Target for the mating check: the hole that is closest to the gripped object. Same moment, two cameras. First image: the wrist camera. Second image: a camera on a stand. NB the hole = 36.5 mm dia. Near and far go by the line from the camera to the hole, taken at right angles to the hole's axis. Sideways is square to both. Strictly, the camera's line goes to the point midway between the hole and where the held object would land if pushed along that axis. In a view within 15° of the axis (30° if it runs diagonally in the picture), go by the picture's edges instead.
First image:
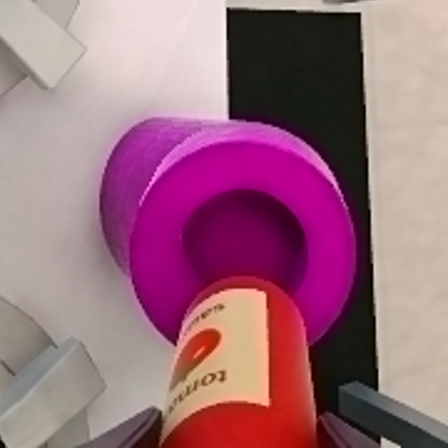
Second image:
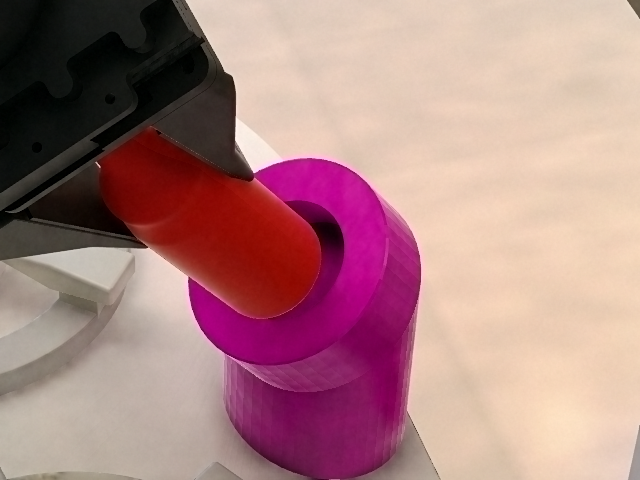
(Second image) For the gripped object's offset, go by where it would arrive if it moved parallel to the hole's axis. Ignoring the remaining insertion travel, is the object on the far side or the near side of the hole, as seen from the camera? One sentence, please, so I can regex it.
It is on the near side.
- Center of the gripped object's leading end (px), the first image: [243, 335]
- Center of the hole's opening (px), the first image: [242, 254]
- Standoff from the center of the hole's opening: 19.3 mm
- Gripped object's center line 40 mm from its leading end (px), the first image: [239, 438]
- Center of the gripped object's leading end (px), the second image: [272, 267]
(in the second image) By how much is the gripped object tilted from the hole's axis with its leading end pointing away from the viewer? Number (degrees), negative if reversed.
0
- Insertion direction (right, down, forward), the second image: [0.43, 0.38, 0.82]
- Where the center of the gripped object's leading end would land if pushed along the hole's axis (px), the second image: [303, 292]
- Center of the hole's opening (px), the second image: [285, 259]
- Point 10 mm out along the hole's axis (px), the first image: [242, 269]
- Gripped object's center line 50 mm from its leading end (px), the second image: [184, 197]
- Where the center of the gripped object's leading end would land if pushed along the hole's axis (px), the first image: [243, 300]
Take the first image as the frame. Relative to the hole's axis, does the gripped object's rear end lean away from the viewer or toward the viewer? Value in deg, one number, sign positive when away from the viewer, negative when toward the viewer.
0
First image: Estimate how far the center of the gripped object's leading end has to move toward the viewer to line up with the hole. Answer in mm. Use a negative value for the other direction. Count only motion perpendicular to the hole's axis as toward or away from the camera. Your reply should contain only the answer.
+12.5
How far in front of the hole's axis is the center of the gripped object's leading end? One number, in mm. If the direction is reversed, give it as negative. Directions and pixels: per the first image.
-12.5
